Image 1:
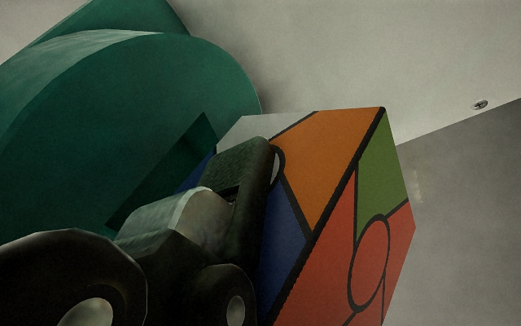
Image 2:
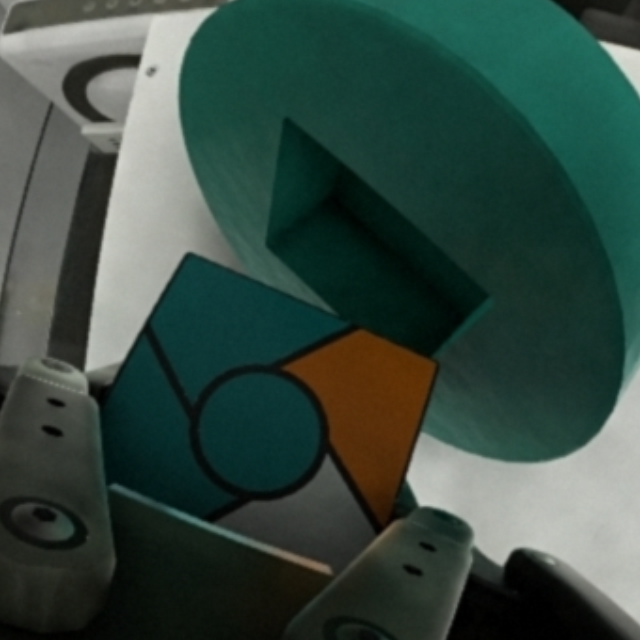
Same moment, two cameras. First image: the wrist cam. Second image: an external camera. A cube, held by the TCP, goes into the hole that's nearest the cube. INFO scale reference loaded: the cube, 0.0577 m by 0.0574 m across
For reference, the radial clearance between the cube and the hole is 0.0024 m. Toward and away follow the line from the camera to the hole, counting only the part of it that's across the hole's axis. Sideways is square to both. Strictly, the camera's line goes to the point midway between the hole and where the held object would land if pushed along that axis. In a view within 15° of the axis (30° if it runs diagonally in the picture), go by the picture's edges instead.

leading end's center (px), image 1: [239, 207]
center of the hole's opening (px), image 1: [192, 198]
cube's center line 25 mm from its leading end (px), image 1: [280, 224]
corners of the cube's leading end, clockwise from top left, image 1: [241, 114], [297, 195], [236, 293], [139, 229]
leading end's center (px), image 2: [292, 356]
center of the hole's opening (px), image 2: [356, 266]
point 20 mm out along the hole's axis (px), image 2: [302, 314]
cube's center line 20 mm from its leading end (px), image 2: [260, 427]
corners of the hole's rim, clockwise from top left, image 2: [284, 114], [496, 301], [407, 382], [265, 246]
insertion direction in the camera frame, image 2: [0.68, -0.66, 0.32]
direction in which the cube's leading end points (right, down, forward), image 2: [0.34, -0.84, 0.42]
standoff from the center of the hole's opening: 28.2 mm
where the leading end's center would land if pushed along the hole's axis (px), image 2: [366, 286]
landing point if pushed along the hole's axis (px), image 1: [192, 186]

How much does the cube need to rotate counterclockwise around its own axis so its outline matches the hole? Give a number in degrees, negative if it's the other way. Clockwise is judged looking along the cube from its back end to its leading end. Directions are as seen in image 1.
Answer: +1

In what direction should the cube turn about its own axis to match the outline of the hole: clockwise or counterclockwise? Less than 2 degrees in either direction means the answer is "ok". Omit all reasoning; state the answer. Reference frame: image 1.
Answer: ok

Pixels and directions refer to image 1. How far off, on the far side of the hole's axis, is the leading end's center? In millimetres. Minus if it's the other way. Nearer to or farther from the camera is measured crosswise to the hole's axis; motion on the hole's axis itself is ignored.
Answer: -4.0

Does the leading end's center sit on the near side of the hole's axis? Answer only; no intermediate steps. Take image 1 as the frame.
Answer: yes

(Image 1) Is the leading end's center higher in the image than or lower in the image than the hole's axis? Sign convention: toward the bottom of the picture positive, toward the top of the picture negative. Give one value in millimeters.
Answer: -5.4

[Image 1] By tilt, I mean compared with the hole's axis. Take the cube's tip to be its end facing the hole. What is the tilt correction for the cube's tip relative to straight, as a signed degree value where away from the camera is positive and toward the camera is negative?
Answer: -23°

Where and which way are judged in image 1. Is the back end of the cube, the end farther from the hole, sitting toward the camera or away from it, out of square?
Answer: Toward the camera

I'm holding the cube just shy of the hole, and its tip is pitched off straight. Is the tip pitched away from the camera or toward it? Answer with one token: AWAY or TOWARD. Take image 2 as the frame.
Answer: AWAY
